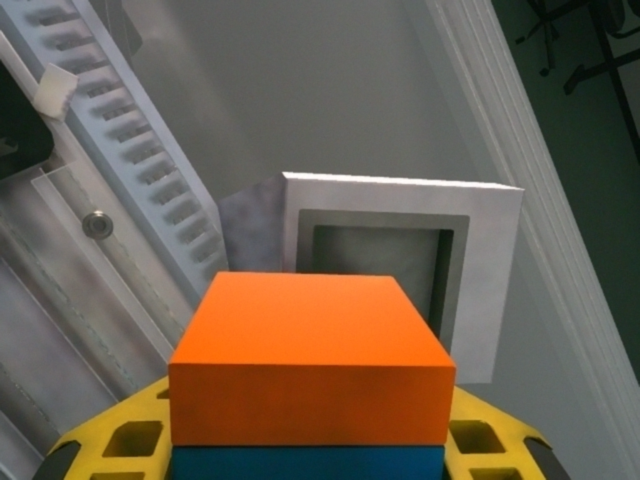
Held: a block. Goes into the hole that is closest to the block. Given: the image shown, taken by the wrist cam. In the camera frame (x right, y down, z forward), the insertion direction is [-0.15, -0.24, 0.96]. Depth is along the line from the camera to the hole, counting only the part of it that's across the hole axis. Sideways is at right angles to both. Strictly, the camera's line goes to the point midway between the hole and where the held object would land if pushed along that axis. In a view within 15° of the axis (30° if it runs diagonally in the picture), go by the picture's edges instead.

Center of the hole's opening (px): [379, 295]
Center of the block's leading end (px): [303, 353]
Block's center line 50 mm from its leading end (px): [308, 465]
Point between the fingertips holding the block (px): [304, 370]
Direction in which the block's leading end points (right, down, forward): [-0.06, -0.24, 0.97]
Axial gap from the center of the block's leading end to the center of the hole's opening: 0.030 m
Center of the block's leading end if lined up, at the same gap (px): [403, 327]
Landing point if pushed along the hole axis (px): [294, 316]

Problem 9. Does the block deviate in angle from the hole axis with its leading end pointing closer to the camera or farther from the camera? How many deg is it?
Farther, 2 degrees

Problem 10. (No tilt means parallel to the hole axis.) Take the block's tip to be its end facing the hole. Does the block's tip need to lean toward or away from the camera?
It needs to lean toward the camera.

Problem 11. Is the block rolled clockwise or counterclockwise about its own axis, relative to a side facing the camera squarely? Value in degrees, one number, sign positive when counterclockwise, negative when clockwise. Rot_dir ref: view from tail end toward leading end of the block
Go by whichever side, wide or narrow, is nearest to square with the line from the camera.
-5

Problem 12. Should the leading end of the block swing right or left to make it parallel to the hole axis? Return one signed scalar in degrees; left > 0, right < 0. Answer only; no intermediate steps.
4

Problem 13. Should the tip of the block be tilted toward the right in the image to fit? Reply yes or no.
no

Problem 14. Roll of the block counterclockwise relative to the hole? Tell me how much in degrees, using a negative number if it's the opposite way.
1

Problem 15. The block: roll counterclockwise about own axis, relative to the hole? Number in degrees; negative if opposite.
1
